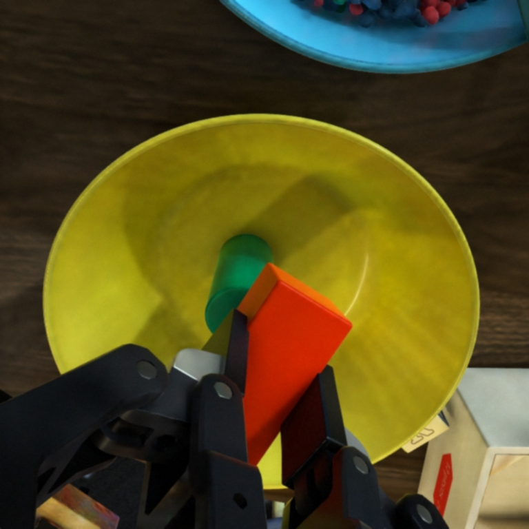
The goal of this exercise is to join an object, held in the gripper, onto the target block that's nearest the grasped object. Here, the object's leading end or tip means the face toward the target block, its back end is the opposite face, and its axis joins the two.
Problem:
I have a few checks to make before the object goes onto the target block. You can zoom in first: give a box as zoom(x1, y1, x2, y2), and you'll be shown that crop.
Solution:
zoom(150, 250, 370, 470)
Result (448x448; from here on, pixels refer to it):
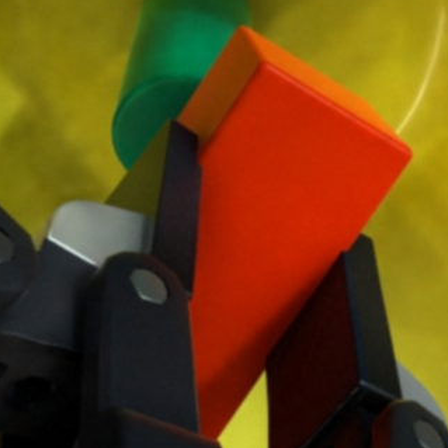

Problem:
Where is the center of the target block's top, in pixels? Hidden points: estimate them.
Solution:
(182,138)

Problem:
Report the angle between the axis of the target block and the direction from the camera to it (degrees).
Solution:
32

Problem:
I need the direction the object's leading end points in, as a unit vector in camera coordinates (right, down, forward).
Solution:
[-0.12, -0.21, 0.97]

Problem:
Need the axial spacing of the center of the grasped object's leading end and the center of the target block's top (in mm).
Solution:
15.6

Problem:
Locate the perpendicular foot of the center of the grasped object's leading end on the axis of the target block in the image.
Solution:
(177,183)

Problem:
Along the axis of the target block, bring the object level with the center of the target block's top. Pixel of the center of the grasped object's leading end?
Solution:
(217,150)

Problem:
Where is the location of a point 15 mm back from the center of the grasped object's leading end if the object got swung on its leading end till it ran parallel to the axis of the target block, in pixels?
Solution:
(213,247)

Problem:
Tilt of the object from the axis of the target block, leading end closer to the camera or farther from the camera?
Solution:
Farther

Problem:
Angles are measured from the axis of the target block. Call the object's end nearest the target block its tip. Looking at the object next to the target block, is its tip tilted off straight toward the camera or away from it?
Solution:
Its tip is tilted off away from the camera.

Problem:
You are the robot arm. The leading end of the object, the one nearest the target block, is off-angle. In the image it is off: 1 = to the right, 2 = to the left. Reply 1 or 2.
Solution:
2

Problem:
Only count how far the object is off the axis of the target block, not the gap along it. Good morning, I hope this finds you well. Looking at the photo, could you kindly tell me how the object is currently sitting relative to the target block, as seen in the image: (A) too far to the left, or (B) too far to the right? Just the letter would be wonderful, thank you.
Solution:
B

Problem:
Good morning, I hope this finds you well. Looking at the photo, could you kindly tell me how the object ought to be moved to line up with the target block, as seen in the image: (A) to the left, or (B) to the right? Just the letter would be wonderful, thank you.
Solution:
A

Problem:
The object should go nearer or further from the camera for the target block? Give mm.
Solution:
Nearer, 2.2 mm.

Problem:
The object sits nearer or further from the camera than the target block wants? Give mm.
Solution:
Further, 2.2 mm.
